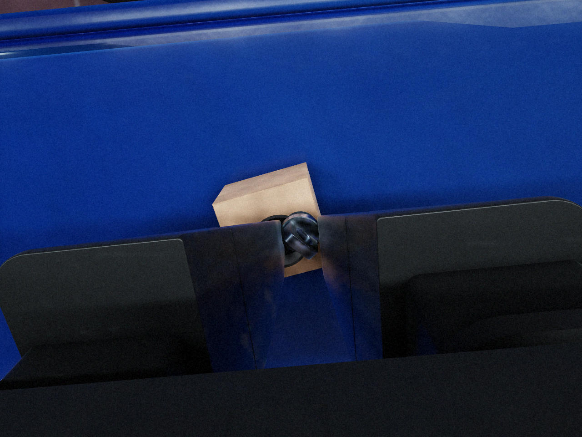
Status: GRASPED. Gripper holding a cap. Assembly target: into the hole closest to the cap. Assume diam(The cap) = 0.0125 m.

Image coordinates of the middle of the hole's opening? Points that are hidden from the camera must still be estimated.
(280, 241)
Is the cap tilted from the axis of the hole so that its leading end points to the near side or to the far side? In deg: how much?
10° to the near side
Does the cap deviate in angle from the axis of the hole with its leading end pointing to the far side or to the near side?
near side
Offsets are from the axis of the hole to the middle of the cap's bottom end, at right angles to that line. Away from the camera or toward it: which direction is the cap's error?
Toward the camera.
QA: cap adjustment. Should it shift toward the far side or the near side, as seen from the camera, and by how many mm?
Far side, 6.8 mm
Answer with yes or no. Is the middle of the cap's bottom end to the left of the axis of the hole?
no
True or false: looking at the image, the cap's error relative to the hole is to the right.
True
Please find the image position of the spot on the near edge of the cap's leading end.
(300, 210)
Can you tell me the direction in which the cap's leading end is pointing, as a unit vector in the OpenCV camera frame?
[0.00, -0.47, 0.88]
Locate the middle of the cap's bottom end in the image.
(300, 225)
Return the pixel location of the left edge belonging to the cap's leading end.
(284, 224)
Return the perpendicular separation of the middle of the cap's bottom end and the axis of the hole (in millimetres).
9.2
